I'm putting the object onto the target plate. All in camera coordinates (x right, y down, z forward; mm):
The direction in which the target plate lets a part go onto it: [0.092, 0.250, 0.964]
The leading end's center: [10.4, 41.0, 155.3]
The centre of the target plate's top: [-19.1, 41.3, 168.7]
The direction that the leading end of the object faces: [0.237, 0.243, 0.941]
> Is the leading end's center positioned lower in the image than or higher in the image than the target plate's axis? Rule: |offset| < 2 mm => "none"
lower
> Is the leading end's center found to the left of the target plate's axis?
no
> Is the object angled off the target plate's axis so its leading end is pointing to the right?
yes
